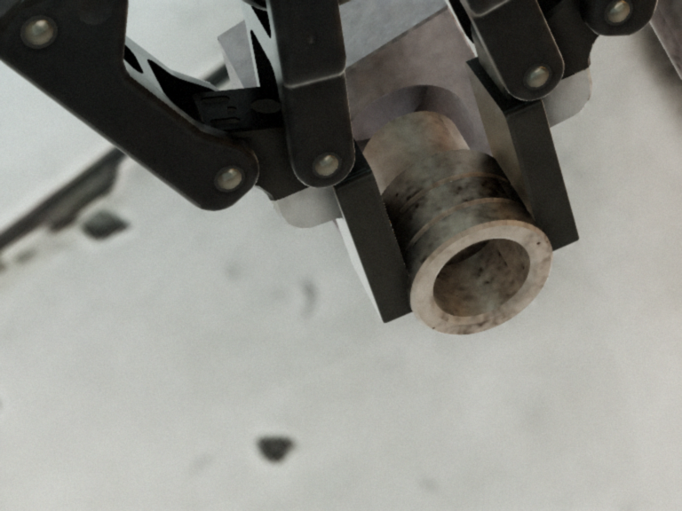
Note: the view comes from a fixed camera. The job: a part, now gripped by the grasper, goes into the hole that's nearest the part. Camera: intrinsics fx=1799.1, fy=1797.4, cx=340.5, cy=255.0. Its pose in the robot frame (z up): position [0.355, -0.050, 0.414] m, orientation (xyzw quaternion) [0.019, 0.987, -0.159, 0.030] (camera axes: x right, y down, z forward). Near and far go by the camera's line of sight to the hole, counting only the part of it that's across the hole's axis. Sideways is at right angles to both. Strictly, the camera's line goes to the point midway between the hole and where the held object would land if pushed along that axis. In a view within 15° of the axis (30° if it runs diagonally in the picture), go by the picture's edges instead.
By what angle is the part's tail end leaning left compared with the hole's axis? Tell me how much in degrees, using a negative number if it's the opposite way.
1

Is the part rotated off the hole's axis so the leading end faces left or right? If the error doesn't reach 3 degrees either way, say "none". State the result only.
none

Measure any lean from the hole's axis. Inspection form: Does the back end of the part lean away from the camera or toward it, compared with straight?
The back end leans 3° away from the camera.

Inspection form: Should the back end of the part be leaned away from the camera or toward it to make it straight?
The back end should be leaned 3° toward the camera.

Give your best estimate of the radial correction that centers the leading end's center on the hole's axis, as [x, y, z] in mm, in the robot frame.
[-0.2, 0.2, -0.4]

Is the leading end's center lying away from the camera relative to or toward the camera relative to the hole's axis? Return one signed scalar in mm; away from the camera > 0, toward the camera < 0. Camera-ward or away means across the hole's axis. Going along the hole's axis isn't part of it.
-0.5

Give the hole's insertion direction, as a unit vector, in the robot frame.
[0.34, -0.82, -0.47]

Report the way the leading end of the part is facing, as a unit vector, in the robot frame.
[0.33, -0.84, -0.42]

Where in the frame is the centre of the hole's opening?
(406, 146)

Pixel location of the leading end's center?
(409, 151)

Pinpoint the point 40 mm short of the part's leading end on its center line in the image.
(478, 273)

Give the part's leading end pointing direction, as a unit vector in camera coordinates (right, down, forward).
[-0.33, -0.65, 0.68]

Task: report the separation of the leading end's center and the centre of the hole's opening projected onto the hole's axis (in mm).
2.6 mm

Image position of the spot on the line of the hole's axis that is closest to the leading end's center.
(410, 153)

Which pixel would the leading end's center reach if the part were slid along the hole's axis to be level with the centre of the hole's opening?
(405, 145)
